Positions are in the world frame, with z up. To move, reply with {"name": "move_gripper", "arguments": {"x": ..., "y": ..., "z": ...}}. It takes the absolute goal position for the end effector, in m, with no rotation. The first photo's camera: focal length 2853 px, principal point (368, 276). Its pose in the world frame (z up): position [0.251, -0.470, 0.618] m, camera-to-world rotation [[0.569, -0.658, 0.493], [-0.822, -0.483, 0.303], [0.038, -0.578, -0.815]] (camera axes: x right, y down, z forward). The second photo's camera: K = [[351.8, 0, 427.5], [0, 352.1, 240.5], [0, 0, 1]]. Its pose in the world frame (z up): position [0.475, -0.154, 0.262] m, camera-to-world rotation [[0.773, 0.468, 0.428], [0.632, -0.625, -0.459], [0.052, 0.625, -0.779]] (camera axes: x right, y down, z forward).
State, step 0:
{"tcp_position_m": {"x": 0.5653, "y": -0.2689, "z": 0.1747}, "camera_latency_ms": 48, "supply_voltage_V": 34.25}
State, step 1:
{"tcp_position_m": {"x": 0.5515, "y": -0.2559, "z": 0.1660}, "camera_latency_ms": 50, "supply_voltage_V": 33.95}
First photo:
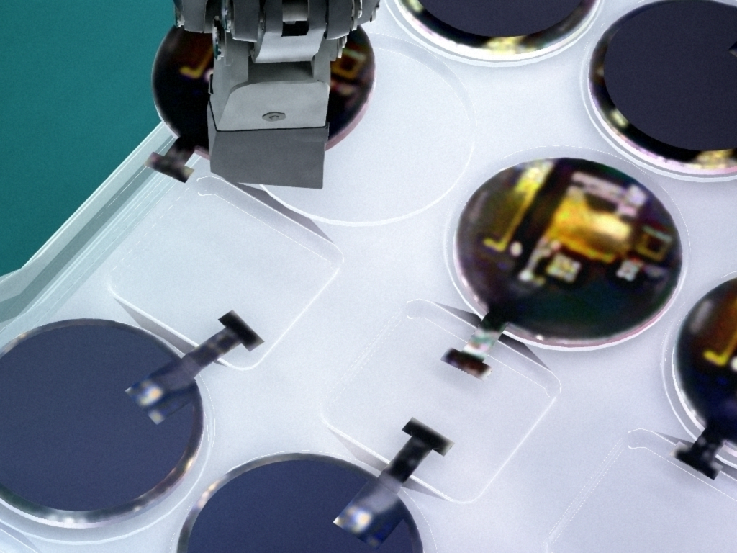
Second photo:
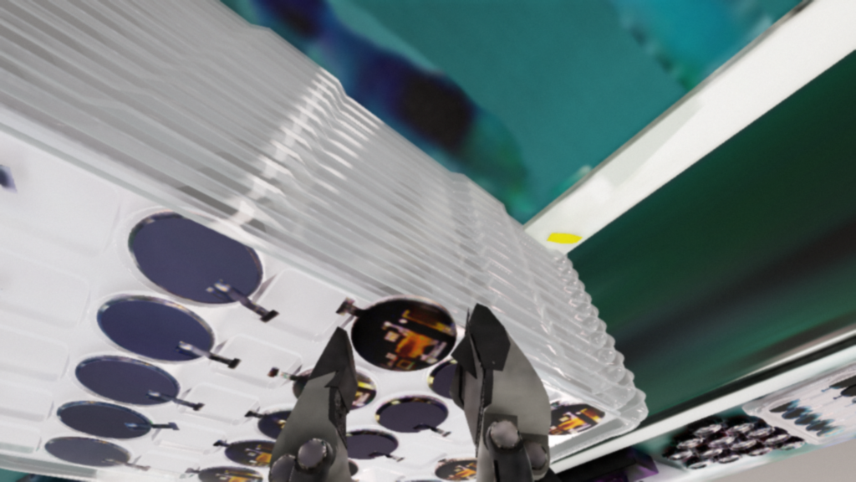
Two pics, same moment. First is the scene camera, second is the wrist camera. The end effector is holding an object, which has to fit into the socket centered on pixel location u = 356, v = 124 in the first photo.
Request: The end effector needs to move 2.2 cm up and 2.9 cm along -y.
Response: {"name": "move_gripper", "arguments": {"x": 0.5515, "y": -0.2849, "z": 0.1880}}
